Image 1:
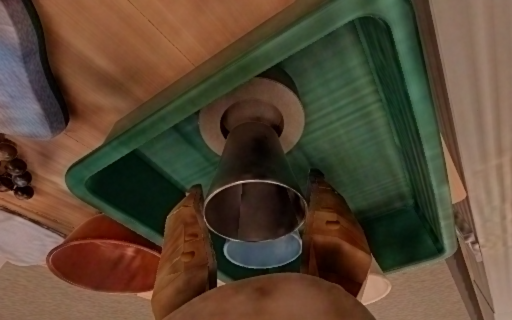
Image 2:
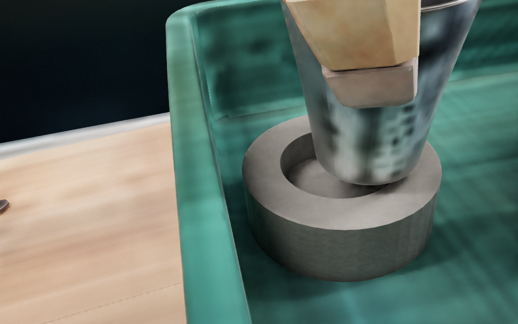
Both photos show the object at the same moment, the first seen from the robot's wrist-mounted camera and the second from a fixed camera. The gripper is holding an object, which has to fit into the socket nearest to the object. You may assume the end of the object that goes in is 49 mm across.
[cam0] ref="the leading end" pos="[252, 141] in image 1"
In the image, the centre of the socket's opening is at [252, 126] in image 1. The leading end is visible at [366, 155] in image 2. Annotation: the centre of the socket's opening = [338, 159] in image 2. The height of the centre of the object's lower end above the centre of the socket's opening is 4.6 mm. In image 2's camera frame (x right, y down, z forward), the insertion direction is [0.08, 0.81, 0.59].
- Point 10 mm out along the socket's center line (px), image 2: [339, 141]
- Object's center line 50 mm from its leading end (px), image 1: [254, 184]
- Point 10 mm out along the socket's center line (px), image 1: [252, 133]
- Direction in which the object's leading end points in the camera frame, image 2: [0.08, 0.80, 0.60]
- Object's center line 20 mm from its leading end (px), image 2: [368, 117]
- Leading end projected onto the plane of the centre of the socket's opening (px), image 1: [252, 137]
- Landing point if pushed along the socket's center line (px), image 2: [365, 163]
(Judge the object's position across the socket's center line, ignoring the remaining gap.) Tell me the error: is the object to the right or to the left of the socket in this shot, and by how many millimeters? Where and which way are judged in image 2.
To the right, 12.2 millimeters
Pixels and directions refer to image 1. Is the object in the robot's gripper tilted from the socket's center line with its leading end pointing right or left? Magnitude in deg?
Right, 1°
